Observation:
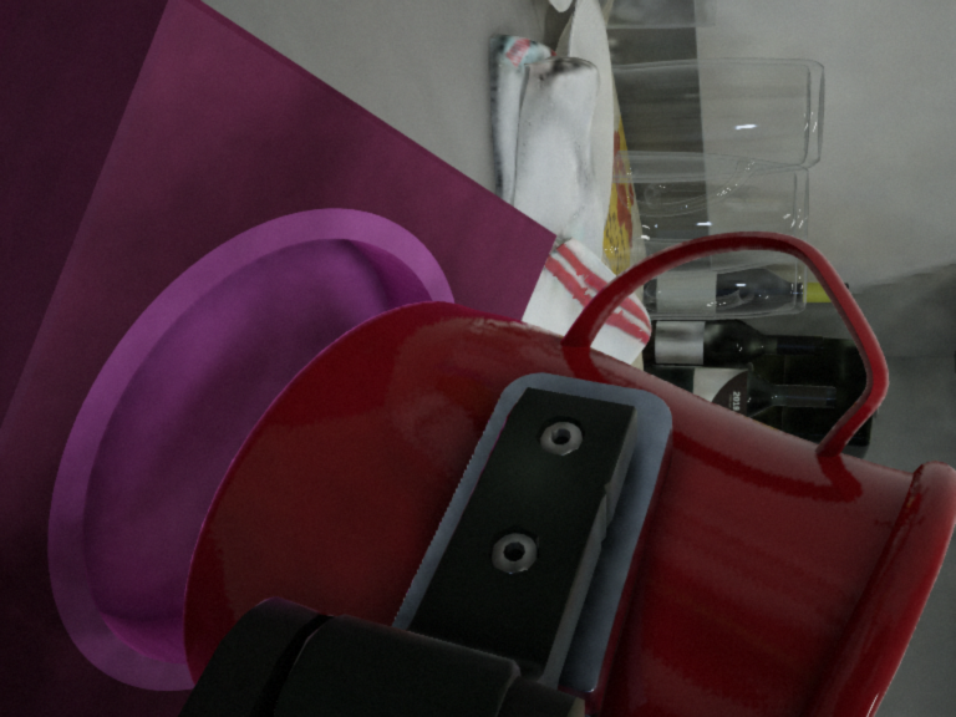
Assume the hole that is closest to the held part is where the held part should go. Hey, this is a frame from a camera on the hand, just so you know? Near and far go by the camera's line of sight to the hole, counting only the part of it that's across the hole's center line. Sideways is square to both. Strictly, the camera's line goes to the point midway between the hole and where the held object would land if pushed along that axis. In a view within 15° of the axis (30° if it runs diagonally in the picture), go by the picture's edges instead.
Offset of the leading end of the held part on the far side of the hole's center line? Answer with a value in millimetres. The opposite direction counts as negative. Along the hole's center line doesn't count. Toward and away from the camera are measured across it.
1.8
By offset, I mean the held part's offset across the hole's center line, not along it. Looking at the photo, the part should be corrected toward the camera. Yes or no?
Yes
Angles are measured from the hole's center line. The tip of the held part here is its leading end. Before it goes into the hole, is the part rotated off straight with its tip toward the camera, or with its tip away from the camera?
It's rotated with its tip toward the camera.
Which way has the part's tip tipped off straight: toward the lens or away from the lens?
Toward the lens, by 3°.
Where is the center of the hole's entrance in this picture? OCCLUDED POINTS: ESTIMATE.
[295, 458]
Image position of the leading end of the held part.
[361, 506]
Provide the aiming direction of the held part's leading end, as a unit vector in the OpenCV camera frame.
[-0.79, -0.37, 0.48]
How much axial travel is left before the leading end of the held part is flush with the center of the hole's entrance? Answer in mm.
17.1 mm
